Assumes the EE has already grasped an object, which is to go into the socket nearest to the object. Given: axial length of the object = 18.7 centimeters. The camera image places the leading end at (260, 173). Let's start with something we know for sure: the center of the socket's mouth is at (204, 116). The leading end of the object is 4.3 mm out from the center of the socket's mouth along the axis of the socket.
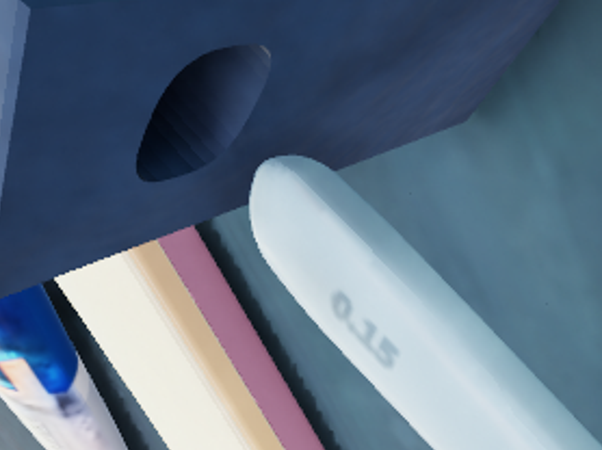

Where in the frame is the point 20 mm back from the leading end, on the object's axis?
(375, 298)
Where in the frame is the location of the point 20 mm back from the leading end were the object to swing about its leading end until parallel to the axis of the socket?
(379, 307)
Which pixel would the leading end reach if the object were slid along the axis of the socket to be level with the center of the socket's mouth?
(234, 144)
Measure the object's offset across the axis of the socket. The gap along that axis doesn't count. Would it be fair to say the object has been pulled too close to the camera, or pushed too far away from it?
pushed
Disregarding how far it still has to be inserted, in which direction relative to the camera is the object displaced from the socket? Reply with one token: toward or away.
away
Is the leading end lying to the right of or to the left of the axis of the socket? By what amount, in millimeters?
0 mm
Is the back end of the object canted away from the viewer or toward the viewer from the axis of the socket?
Toward
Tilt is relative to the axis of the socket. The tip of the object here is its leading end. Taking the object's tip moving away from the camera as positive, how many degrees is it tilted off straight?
13°
